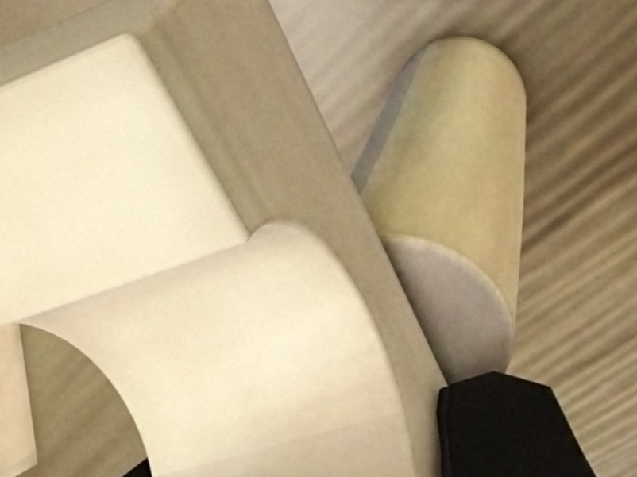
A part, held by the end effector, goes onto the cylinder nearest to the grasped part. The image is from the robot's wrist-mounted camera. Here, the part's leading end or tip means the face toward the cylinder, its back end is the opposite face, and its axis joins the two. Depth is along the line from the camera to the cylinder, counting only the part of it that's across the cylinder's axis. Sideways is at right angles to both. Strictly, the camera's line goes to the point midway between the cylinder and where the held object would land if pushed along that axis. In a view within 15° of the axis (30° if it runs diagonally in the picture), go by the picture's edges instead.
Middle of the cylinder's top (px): (395, 342)
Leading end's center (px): (259, 264)
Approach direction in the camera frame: [0.14, -0.56, 0.82]
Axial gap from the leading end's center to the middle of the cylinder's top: 3.9 mm
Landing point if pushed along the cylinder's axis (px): (268, 248)
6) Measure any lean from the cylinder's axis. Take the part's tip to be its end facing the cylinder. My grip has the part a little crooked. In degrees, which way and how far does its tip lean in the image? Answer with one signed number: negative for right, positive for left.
5.3°
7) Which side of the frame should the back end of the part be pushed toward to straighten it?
Left
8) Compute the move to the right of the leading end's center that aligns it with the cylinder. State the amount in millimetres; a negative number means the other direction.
18.5
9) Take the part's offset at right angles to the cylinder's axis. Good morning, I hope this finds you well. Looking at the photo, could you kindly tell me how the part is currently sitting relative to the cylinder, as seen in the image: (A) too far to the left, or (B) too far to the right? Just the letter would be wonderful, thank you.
A
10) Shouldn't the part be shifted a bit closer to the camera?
No
